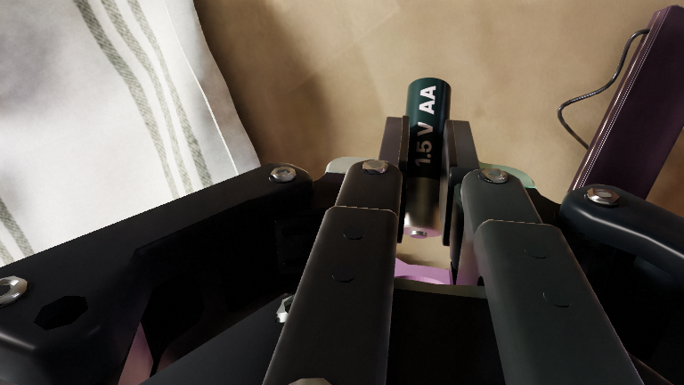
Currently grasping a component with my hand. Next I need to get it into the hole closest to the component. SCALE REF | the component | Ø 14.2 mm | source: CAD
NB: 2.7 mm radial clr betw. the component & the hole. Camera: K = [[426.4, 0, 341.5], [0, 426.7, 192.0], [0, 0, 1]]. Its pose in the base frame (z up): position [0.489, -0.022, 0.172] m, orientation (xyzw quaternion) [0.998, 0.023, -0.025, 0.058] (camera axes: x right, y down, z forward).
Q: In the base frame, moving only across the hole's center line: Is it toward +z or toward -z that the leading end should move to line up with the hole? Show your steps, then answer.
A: Move to the right ≈ 0.4 mm, along [0.99, 0.00, 0.14]
Move further from the camera ≈ 5.1 mm, along [0.14, 0.00, -0.99]
z: 0.4 × 0.14 + 5.1 × -0.99 = -5.0 mm
Answer: -z
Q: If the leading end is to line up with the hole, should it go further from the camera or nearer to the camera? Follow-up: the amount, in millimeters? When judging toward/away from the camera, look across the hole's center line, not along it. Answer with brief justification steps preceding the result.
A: Leading end at (418, 237), hole at (416, 285)
Gap along the axis ≈ 16.5 mm
Pushed straight in, it lands at (414, 290)
Its miss has a component of 5.4 px nearer to the camera
Scale that way ≈ 1.06 px/mm
Offset = 5.4 / 1.06 = 5.1 mm
Answer: Further, 5.1 mm
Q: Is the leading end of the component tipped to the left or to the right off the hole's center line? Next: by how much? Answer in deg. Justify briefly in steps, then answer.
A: Leading end at (418, 237)
50 mm back along its center line: (429, 87)
If it were straight, that would be at (429, 63)
The difference has a component of 1.4 px to the right
At about 3.33 px/mm, that's 1.4 / 3.33 = 0.4 mm
Its tail end leans asin(0.4 / 50) = 0° that way
Answer: 0 deg
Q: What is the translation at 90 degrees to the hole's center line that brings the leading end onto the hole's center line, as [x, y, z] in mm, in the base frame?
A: [1.1, 0.0, -5.0]
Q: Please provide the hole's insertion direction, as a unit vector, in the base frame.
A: [0.00, -1.00, 0.00]
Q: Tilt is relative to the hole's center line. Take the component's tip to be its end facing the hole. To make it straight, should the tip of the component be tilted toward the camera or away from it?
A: The tip should be tilted 23° away from the camera.
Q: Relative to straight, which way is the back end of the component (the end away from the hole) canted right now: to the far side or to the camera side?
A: Far side
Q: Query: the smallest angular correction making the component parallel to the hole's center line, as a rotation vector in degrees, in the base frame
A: [23, 0, 4]
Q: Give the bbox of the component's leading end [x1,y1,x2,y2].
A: [395, 231, 441, 241]
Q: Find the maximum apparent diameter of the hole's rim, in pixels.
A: 64 px
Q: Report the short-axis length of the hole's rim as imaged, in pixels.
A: 20 px
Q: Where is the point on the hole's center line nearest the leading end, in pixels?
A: (419, 233)
